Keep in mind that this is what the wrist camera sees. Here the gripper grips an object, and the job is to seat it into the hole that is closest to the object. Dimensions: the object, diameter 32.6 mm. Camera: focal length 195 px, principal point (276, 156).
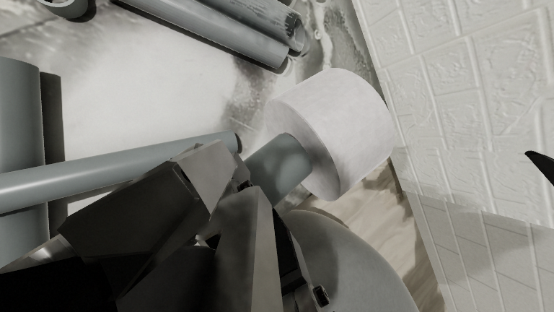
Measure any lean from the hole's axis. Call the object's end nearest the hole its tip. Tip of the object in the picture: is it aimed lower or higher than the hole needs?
higher
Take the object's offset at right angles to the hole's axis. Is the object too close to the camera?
Yes.
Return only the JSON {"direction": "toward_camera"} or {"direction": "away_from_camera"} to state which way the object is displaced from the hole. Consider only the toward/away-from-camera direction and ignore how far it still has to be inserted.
{"direction": "toward_camera"}
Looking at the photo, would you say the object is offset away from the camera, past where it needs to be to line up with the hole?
No
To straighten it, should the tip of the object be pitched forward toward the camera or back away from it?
The tip should be pitched forward toward the camera.
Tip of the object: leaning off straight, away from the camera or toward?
Away
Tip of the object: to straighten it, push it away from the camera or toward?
Toward
